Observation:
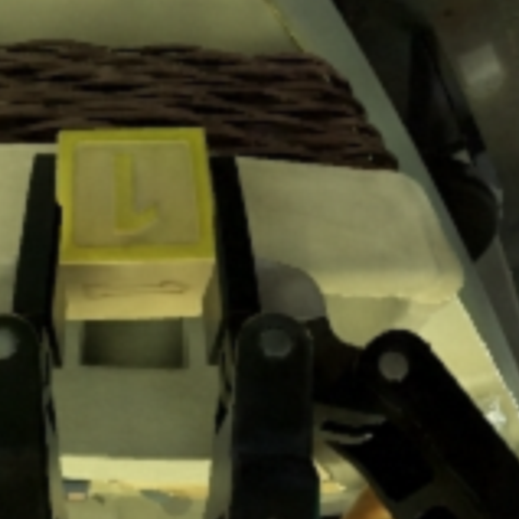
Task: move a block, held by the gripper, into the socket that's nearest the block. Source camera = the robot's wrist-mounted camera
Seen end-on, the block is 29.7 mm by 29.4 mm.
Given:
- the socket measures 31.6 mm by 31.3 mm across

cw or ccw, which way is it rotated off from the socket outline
ccw

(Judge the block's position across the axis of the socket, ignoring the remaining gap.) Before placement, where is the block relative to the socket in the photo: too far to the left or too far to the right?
It's too far to the left.

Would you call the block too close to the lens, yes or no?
Yes

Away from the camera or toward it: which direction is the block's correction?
Away from the camera.

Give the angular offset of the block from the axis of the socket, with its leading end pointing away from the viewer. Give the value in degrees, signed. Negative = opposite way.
+5

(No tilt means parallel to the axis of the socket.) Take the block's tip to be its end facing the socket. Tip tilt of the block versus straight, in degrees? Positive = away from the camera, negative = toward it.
+5°
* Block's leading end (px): [131, 258]
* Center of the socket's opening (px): [135, 318]
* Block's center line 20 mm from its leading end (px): [133, 216]
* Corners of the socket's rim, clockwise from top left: [85, 269], [188, 273], [189, 369], [76, 365]
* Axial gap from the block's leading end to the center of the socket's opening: 43.6 mm
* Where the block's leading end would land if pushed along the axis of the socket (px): [126, 334]
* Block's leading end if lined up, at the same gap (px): [141, 240]
